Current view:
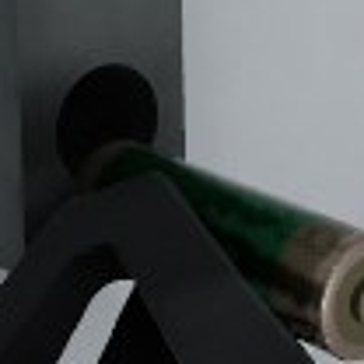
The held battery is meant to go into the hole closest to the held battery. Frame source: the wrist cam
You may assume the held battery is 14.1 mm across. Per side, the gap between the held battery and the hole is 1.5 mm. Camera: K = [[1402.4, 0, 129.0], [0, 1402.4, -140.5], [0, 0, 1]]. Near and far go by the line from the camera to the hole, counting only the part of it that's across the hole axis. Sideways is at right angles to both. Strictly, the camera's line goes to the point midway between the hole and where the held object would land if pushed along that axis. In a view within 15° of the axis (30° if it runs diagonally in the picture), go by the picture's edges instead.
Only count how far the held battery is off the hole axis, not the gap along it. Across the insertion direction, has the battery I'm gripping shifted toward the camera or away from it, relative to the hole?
It has shifted away from the camera.
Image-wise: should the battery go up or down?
Up
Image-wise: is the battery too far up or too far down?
Too far down
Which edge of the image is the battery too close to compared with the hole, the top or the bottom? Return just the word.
bottom
